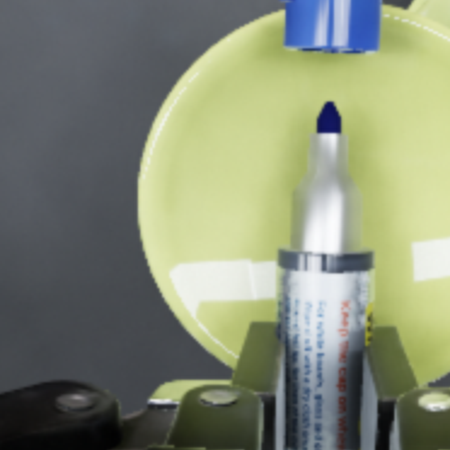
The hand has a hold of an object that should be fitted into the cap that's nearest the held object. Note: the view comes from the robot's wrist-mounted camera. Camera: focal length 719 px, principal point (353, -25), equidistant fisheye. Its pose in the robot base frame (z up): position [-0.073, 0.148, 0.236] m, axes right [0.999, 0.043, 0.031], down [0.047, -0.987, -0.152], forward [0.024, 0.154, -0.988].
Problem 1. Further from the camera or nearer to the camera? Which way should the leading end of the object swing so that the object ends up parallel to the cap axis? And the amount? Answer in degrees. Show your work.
If it were straight, the object would be seen about 91° from end-on
It's seen about 85° from end-on
Its back end leans 91 - 85 = 6° nearer to the camera, so its leading end points further from the camera
Final answer: Nearer, 6 degrees
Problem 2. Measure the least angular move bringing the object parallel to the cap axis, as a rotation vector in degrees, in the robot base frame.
[6, 0, -1]
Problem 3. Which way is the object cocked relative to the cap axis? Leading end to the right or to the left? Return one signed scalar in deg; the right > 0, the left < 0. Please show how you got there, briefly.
Leading end at (329, 100)
50 mm back along its center line: (323, 365)
If it were straight, that would be at (319, 356)
The difference has a component of 4.4 px to the right
At about 5.36 px/mm, that's 4.4 / 5.36 = 0.8 mm
Its back end leans asin(0.8 / 50) = 1° that way, so its leading end points to the left
Final answer: -1
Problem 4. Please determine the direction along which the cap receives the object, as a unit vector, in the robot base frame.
[0.00, 1.00, 0.00]
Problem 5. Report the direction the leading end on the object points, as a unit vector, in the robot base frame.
[-0.02, 0.99, -0.11]
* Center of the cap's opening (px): (331, 50)
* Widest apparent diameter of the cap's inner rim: 71 px
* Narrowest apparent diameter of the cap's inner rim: 4 px
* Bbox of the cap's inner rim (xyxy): [295, 48, 367, 53]
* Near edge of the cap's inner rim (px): (331, 48)
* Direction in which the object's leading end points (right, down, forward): [0.02, -0.96, 0.26]
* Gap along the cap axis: 9.2 mm
